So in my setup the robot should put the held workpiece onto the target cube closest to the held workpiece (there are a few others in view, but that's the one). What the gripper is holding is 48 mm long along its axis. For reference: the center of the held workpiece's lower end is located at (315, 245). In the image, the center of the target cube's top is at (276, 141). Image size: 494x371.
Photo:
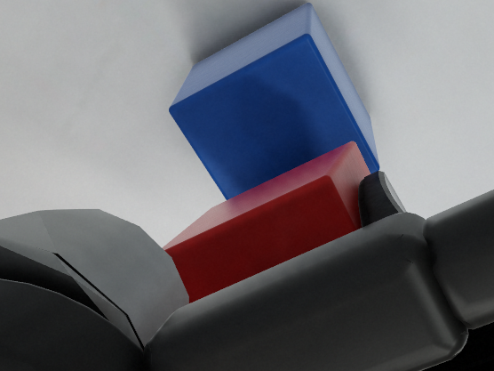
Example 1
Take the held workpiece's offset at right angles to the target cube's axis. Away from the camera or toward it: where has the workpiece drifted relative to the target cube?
Away from it
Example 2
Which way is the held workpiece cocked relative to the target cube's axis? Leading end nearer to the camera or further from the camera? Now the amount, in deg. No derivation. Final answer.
further, 10 degrees
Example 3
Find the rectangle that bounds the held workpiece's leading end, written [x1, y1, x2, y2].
[209, 138, 423, 340]
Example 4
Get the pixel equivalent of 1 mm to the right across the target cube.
3.3
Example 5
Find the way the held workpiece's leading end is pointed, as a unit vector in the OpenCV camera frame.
[0.16, -0.30, 0.94]
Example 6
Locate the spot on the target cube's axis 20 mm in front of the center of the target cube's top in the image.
(272, 166)
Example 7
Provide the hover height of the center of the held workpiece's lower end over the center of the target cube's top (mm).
24.9 mm
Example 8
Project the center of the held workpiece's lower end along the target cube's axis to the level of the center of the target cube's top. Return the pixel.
(315, 207)
